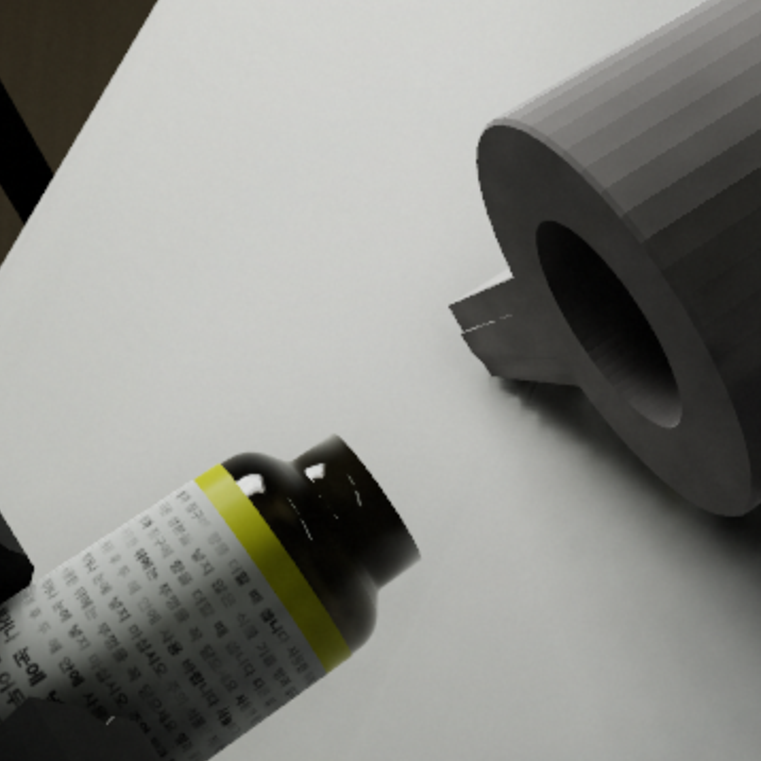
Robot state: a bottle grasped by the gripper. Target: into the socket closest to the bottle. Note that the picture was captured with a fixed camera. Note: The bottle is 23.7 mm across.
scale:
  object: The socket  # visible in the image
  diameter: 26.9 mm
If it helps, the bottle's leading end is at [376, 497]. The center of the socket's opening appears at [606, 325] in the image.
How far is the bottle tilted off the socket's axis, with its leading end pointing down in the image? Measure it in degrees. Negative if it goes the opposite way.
-1
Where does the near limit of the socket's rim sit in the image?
[637, 304]
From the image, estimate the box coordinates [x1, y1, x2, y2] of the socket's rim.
[536, 220, 681, 427]
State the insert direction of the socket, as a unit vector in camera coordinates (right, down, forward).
[0.77, -0.51, 0.37]
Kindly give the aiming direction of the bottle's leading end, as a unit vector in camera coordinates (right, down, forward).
[0.76, -0.53, 0.37]
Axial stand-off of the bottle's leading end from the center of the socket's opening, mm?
30.8 mm
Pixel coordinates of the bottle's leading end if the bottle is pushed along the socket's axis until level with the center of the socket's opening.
[615, 340]
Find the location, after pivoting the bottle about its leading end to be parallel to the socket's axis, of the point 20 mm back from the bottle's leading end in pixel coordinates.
[203, 611]
